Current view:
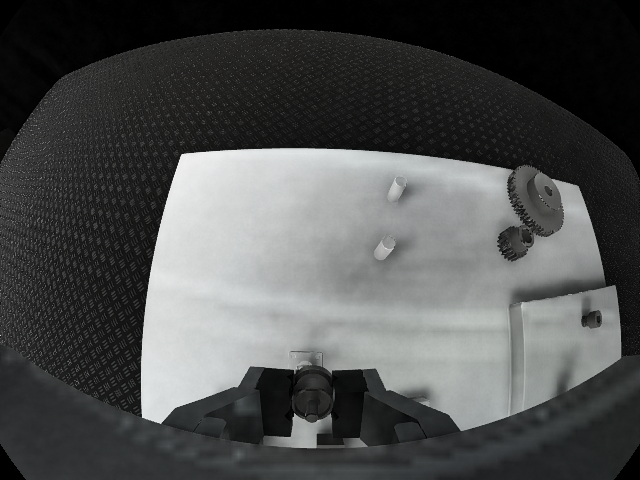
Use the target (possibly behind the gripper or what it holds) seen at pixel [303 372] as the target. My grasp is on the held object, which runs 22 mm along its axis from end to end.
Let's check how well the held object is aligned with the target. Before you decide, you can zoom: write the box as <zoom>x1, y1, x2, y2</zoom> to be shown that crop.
<zoom>260, 330, 360, 430</zoom>
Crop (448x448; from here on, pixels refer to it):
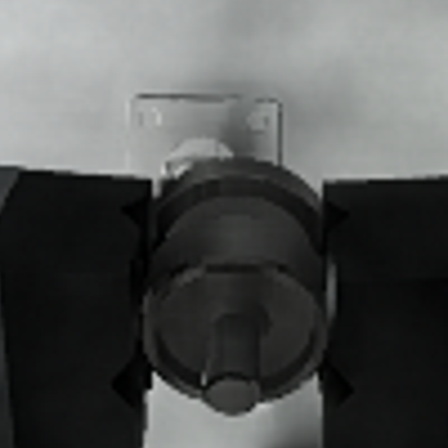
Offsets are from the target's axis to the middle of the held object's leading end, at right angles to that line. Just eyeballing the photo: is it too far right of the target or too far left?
It's too far right.
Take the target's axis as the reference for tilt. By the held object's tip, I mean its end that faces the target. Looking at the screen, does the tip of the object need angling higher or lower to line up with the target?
Lower
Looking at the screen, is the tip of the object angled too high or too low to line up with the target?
Too high
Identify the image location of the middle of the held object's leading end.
(238, 233)
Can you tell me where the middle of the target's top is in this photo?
(196, 190)
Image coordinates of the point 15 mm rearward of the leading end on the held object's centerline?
(234, 336)
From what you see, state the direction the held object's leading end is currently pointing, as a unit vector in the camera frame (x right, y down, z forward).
[0.00, 0.02, 1.00]
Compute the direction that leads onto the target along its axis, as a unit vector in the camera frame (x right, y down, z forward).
[-0.02, 0.36, 0.93]
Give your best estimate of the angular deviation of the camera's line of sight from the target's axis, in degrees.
9
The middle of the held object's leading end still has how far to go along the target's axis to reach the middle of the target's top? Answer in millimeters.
Unclear when looking along the axis: roughly 22 to 36 mm. A side view would settle it.
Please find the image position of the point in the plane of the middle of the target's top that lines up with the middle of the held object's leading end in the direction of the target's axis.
(240, 187)
